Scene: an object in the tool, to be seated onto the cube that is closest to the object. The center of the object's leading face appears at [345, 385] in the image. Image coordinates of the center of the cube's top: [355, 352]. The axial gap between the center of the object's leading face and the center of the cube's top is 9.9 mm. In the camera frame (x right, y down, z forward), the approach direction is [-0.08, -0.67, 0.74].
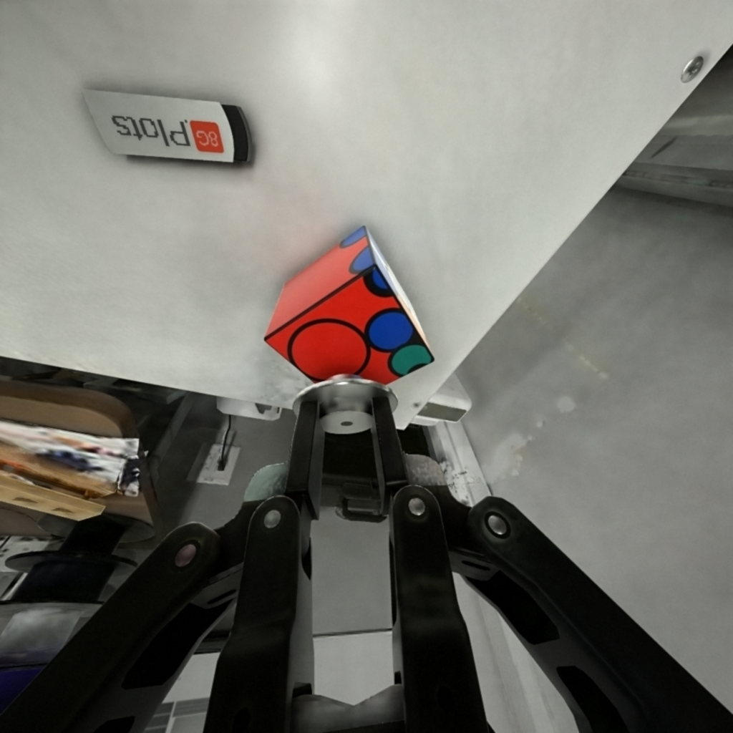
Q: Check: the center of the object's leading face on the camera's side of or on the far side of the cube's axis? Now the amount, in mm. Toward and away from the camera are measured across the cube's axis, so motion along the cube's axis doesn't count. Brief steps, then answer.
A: Leading end at [345, 385], cube at [355, 352]
Gap along the axis ≈ 9.9 mm
Pushed straight on, it lands at [345, 370]
Its miss has a component of 17.9 px away from the camera
Scale that way ≈ 1.63 px/mm
Offset = 17.9 / 1.63 = 11.0 mm
Answer: 11.0 mm to the far side
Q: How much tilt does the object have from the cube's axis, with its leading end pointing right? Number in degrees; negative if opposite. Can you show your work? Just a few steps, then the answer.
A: Leading end at [345, 385]
10 mm back along its center line: [346, 405]
If it were straight, that would be at [345, 402]
The difference has a component of 0.1 px right
At about 2.36 px/mm, that's 0.1 / 2.36 = 0.0 mm
Its rear end leans asin(0.0 / 10) = 0° that way
Answer: 0
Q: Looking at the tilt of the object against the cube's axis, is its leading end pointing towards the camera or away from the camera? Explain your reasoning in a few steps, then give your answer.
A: If it were straight, the object would be seen about 46° from end-on
It's seen about 60° from end-on
Its rear end leans 60 - 46 = 14° away from the camera, so its leading end points towards the camera
Answer: towards
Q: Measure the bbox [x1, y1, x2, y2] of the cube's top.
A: [261, 263, 436, 407]
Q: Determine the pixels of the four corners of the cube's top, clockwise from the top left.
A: [261, 340], [376, 263], [436, 361], [341, 407]
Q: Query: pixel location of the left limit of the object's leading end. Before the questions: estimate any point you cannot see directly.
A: [323, 386]
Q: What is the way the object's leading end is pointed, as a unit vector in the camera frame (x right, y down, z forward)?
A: [-0.08, -0.83, 0.56]
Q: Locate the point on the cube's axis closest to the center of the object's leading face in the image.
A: [356, 366]
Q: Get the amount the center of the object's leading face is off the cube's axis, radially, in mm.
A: 12.1
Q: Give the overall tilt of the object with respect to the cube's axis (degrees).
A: 14
